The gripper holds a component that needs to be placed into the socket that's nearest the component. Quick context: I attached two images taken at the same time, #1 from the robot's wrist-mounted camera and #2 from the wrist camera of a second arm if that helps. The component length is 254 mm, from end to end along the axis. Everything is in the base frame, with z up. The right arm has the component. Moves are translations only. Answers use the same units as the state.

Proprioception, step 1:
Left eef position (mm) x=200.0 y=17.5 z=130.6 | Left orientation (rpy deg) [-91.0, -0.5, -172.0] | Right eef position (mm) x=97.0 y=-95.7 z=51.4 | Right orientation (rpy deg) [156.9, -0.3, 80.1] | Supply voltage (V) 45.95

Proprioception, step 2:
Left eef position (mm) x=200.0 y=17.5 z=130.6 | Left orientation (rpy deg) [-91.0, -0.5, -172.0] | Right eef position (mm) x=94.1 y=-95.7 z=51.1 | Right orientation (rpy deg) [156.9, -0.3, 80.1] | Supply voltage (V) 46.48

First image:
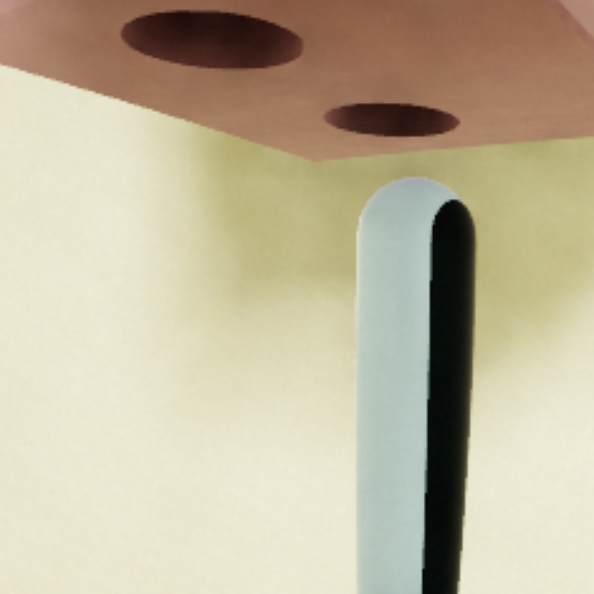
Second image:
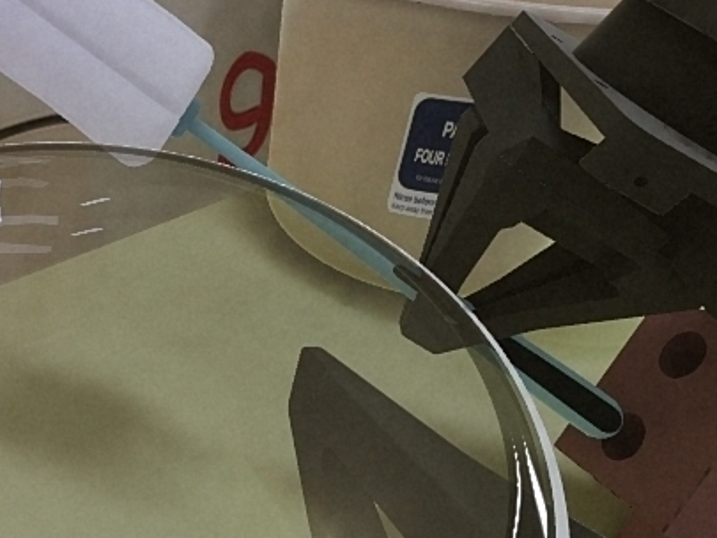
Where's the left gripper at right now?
x=200.0 y=17.5 z=130.6

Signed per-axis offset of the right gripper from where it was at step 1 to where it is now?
x=-2.9 y=0.0 z=-0.3
